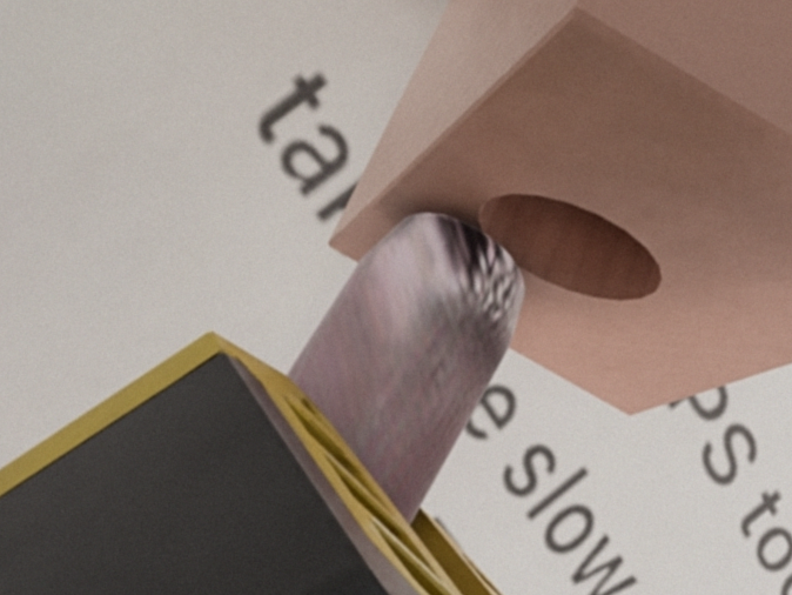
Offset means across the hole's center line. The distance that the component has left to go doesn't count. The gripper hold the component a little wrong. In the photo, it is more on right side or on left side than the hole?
Left side
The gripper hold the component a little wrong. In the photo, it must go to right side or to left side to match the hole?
Right side
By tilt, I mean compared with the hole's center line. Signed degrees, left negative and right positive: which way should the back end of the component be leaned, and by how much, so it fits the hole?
+6°
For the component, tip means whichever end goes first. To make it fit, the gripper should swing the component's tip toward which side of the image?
Left
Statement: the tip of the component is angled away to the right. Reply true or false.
true
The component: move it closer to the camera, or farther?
Closer
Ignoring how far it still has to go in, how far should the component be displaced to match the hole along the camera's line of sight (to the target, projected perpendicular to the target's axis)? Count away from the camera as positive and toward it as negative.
-10.6 mm
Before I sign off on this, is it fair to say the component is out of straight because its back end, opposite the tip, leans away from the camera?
No
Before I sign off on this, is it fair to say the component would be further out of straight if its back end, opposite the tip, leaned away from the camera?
No
